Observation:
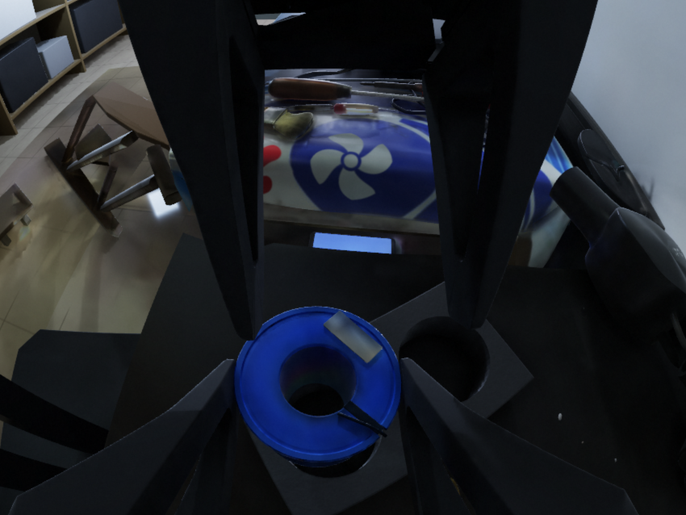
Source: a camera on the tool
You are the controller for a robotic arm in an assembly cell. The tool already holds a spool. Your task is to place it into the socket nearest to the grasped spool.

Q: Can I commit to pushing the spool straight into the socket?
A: Not yet. Tilt the spool's rear end 2° to the left, pivoting on its bottom. Move the spool 5.0 mm to the right. Then guide it straight in.
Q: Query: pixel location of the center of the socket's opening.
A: (328, 426)
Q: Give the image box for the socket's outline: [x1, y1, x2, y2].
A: [274, 377, 382, 477]
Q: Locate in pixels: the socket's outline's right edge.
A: (382, 425)
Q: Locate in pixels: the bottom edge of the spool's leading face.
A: (314, 467)
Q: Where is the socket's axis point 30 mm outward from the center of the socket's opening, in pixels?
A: (328, 414)
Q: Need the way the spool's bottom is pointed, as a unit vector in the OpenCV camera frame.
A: [-0.07, 0.69, 0.72]
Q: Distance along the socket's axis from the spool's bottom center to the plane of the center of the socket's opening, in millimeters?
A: Can't tell exactly when looking along the axis: probably 28 to 48 mm. A look from the side would settle it.
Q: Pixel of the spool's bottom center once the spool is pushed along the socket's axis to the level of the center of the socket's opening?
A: (318, 424)
